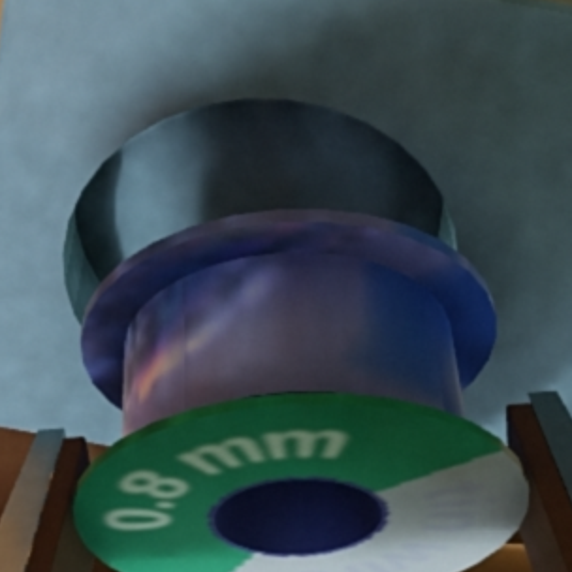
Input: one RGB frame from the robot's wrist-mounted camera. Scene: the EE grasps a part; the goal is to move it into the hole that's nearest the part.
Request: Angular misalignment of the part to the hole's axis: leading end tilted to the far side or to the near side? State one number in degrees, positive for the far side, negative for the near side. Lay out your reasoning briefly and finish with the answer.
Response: Leading end at (285, 338)
20 mm back along its center line: (294, 468)
If it were straight, that would be at (289, 437)
The difference has a component of 35.7 px to the far side
At about 5.77 px/mm, that's 35.7 / 5.77 = 6.2 mm
Its back end leans asin(6.2 / 20) = 18° that way, so its leading end points to the near side
Answer: -18

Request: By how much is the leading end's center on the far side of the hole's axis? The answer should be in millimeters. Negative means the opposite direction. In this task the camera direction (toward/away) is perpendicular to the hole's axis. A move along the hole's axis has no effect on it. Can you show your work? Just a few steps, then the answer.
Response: Leading end at (285, 338), hole at (257, 273)
Gap along the axis ≈ 17.2 mm
Pushed straight in, it lands at (281, 267)
Its miss has a component of 5.2 px to the near side
Scale that way ≈ 5.46 px/mm
Offset = 5.2 / 5.46 = 1.0 mm
Answer: -1.0

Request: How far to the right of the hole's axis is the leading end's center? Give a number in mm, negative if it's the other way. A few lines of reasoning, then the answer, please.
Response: Leading end at (285, 338), hole at (257, 273)
Gap along the axis ≈ 17.2 mm
Pushed straight in, it lands at (281, 267)
Its miss has a component of 24.3 px right
Scale that way ≈ 6.73 px/mm
Offset = 24.3 / 6.73 = 3.6 mm
Answer: +3.6

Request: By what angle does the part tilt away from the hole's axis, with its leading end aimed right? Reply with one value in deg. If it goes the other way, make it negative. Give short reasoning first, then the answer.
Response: Leading end at (285, 338)
20 mm back along its center line: (294, 468)
If it were straight, that would be at (289, 437)
The difference has a component of 3.8 px right
At about 7.92 px/mm, that's 3.8 / 7.92 = 0.5 mm
Its back end leans asin(0.5 / 20) = 1° that way, so its leading end points left
Answer: -1
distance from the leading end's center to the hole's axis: 3.7 mm
